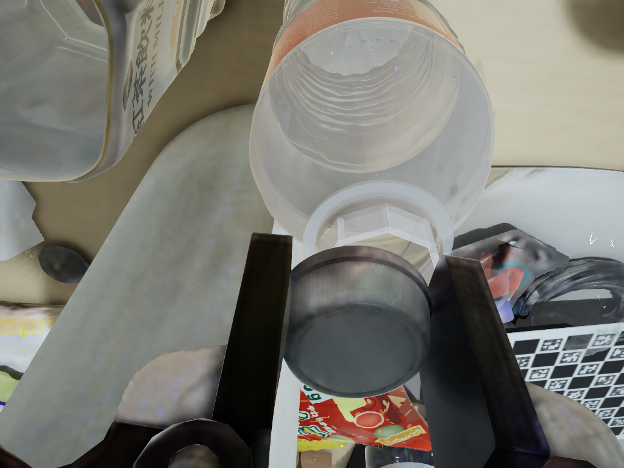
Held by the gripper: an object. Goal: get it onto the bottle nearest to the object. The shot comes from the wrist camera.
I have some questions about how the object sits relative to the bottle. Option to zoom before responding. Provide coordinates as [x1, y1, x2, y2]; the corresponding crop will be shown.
[250, 158, 560, 468]
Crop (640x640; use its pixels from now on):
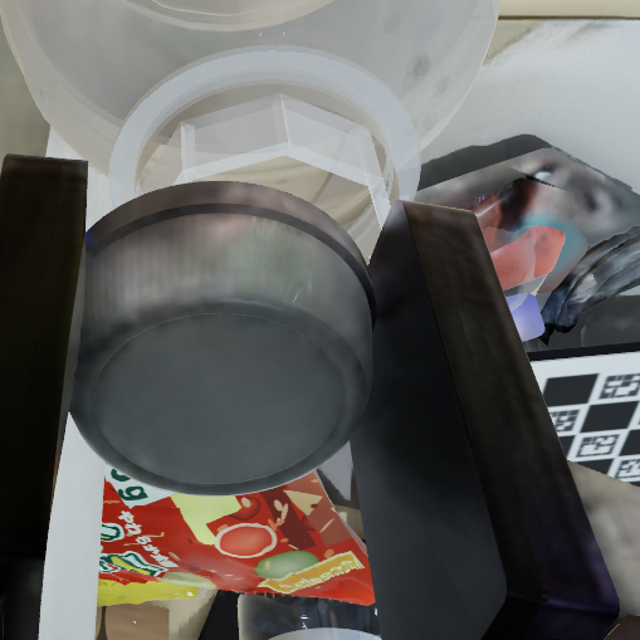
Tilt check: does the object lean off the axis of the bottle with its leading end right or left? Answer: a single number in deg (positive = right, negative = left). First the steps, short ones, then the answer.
Leading end at (212, 309)
10 mm back along its center line: (217, 392)
If it were straight, that would be at (216, 398)
The difference has a component of 1.4 px right
At about 11.77 px/mm, that's 1.4 / 11.77 = 0.1 mm
Its back end leans asin(0.1 / 10) = 1° that way, so its leading end points left
Answer: -1
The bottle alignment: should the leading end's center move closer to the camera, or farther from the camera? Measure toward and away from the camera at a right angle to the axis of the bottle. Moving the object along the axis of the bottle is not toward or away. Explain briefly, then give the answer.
Leading end at (212, 309), bottle at (269, 246)
Gap along the axis ≈ 3.7 mm
Pushed straight on, it lands at (211, 280)
Its miss has a component of 29.7 px farther from the camera
Scale that way ≈ 7.39 px/mm
Offset = 29.7 / 7.39 = 4.0 mm
Answer: Closer
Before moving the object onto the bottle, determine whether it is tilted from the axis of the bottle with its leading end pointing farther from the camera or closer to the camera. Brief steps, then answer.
If it were straight, the object would be seen about 48° from end-on
It's seen about 44° from end-on
Its back end leans 48 - 44 = 4° closer to the camera, so its leading end points farther from the camera
Answer: Farther
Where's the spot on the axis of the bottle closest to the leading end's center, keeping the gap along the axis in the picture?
(273, 275)
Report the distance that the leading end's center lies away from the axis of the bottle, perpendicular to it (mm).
7.0 mm
